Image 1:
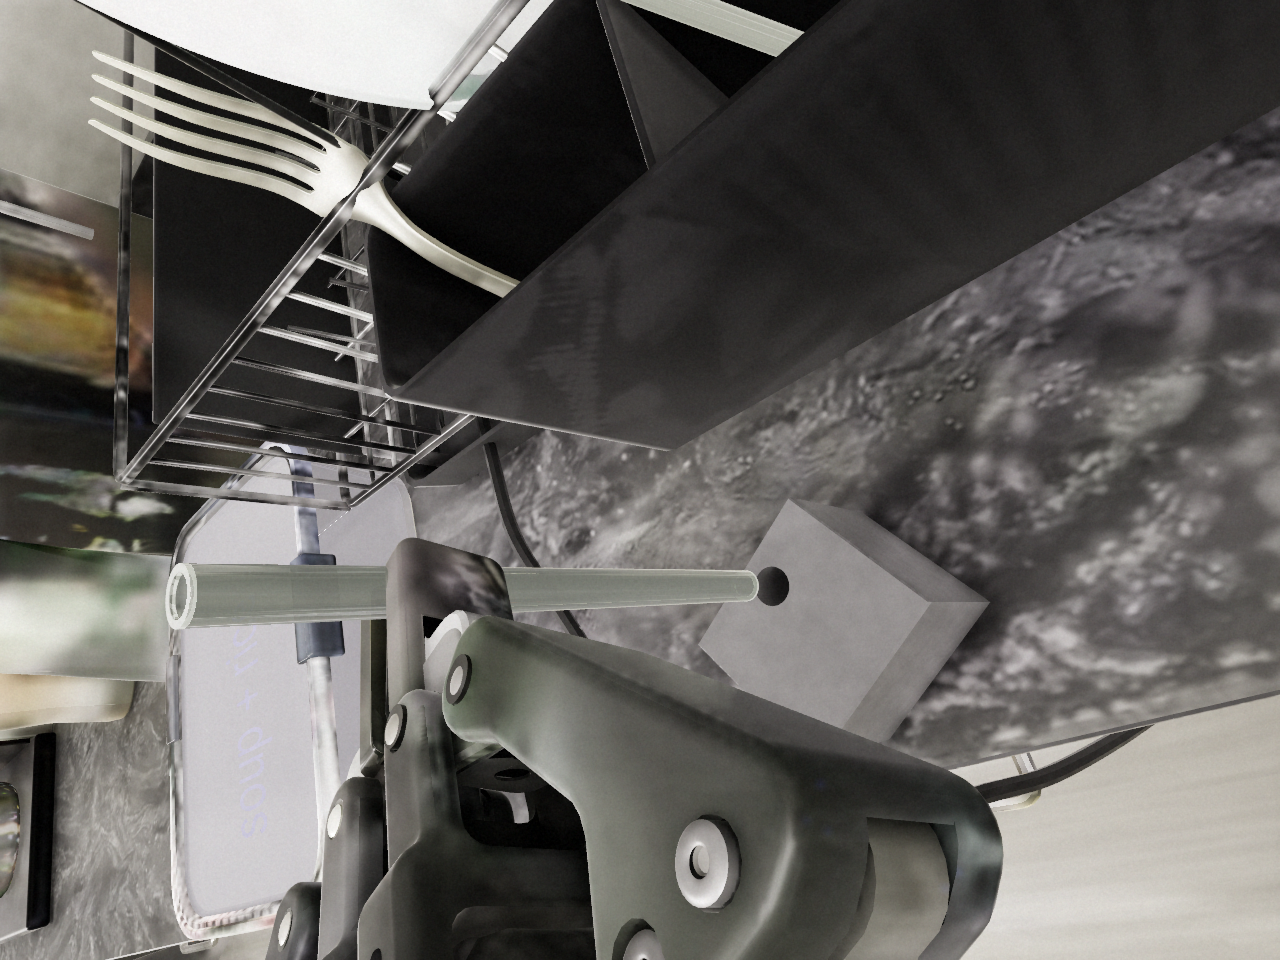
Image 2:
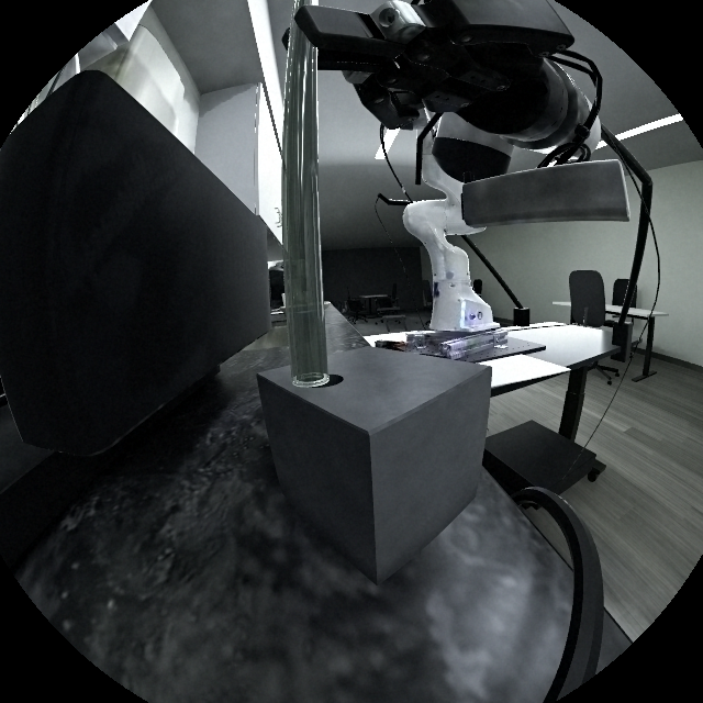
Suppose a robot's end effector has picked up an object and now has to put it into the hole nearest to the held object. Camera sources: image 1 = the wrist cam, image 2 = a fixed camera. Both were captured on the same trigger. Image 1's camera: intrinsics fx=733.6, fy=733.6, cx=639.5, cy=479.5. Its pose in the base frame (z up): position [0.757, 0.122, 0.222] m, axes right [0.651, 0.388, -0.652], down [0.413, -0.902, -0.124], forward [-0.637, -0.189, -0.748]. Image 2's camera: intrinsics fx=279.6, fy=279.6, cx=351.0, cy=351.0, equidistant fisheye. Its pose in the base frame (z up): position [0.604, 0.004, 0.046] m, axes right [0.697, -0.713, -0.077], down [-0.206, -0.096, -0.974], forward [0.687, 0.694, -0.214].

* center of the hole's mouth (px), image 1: (771, 586)
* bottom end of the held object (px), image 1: (745, 585)
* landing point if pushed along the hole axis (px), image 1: (749, 585)
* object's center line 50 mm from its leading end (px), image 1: (645, 587)
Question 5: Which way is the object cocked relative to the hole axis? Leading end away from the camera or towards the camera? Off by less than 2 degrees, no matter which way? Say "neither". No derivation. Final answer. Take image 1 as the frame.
neither
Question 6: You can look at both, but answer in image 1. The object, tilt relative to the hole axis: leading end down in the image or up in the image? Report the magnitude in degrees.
up, 1 degree
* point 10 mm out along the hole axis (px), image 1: (754, 585)
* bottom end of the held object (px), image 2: (310, 381)
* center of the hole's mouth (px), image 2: (322, 380)
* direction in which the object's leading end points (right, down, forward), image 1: [0.64, 0.10, 0.76]
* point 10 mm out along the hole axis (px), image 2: (318, 346)
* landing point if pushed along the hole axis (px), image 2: (311, 390)
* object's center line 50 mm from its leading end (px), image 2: (300, 190)
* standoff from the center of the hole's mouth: 0.3 cm
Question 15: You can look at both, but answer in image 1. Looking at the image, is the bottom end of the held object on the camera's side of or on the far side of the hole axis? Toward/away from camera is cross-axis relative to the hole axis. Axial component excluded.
far side
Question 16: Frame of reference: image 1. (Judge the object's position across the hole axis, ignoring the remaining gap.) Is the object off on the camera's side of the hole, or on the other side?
the other side
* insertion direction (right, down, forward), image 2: [0.08, 0.97, 0.21]
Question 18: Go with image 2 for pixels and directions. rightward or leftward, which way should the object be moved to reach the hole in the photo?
rightward
